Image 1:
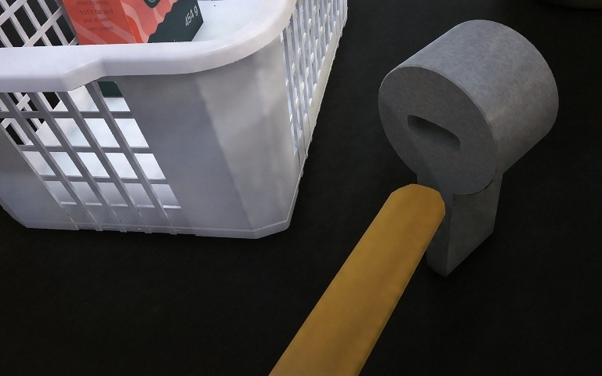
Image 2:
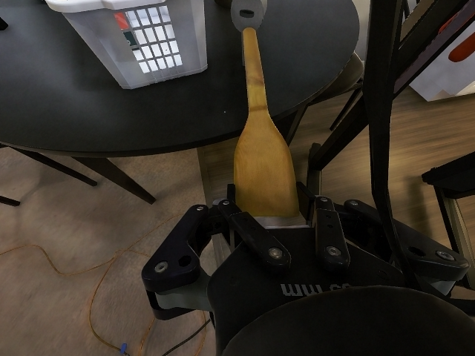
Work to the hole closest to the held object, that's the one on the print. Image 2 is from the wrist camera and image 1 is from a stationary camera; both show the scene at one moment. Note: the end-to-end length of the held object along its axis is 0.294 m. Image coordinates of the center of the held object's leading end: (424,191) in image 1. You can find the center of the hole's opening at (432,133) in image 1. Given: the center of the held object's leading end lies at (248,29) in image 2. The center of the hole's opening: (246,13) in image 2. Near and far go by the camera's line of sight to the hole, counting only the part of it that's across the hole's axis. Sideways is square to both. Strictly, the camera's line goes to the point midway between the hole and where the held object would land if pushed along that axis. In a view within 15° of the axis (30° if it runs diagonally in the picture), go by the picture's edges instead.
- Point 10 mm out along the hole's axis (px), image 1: (413,148)
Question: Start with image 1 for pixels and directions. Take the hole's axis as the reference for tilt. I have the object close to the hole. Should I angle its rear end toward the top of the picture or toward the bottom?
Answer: Top
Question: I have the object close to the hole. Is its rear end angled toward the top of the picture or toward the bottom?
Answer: Bottom
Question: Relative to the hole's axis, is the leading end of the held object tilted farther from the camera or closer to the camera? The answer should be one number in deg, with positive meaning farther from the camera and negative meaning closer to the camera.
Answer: 7
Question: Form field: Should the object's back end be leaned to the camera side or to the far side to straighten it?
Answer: The back end should be leaned 7° to the far side.
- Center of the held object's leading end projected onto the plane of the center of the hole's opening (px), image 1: (449,171)
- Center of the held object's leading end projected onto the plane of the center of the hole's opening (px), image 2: (250,25)
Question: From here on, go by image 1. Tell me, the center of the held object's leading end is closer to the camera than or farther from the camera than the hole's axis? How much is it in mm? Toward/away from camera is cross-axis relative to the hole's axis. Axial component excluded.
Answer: 6.9 mm farther
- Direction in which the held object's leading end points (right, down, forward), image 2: [-0.03, -0.93, 0.37]
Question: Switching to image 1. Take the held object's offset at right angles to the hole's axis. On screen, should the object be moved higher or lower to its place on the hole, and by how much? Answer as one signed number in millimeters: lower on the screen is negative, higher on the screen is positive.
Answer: +13.8 mm
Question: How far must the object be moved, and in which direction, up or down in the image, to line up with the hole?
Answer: 13.8 mm up
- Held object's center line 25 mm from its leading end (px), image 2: (249,39)
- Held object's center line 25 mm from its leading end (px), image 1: (393,245)
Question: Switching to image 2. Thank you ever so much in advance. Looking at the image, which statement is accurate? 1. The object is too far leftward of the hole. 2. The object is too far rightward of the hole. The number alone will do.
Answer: 2
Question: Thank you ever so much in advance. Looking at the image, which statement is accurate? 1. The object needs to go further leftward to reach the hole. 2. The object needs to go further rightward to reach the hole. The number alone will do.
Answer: 1
